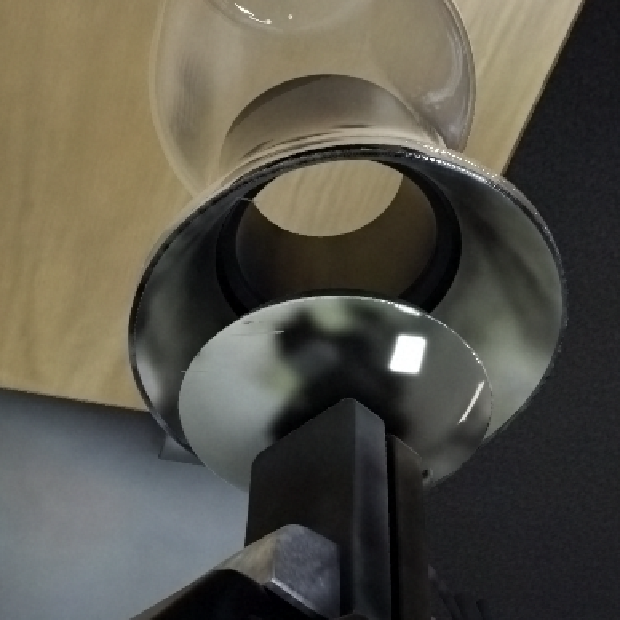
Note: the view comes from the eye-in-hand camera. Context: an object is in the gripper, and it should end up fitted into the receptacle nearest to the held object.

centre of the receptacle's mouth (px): (356, 340)
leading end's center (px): (337, 381)
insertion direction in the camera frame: [-0.16, -0.54, 0.82]
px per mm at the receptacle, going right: 5.4
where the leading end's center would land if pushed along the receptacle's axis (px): (328, 316)

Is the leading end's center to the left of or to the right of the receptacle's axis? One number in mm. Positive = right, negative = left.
-4.4

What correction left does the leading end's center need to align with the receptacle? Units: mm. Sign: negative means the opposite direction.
-4.4

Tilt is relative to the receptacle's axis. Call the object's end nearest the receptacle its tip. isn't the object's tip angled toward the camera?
yes

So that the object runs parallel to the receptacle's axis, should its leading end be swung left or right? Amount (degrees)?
6° left

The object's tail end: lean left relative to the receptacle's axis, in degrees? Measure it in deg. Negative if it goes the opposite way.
6

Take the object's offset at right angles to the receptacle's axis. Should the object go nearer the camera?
No

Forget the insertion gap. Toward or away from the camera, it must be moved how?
Away from the camera
